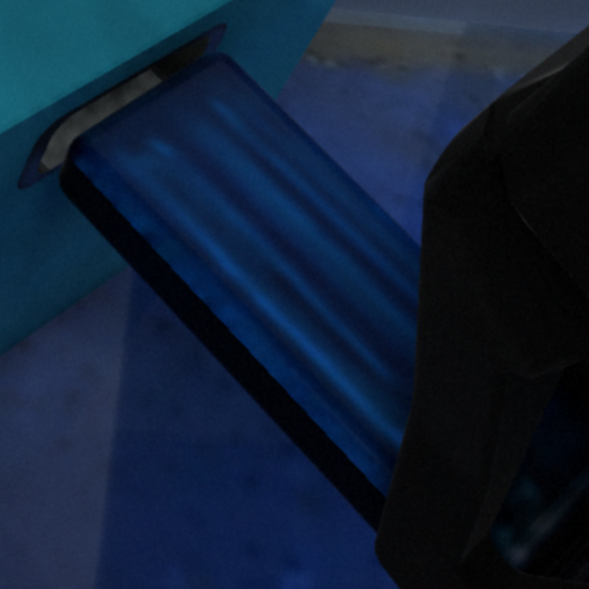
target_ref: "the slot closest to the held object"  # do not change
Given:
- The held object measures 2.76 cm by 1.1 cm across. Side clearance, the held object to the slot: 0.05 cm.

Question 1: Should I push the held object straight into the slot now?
Not yet. Turn the held object 5° clockwise, as seen from its tail end. Then slide it straight in.
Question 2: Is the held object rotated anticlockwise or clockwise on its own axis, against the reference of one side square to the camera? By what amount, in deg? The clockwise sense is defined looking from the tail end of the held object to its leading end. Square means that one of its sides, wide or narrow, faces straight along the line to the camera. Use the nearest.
34° clockwise
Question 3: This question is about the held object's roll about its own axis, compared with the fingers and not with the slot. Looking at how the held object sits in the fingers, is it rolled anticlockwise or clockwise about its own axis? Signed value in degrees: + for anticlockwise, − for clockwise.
+2
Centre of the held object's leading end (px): [134, 108]
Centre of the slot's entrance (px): [126, 103]
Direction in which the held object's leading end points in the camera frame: [-0.67, -0.67, 0.32]
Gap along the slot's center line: 1 mm
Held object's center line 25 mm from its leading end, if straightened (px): [274, 252]
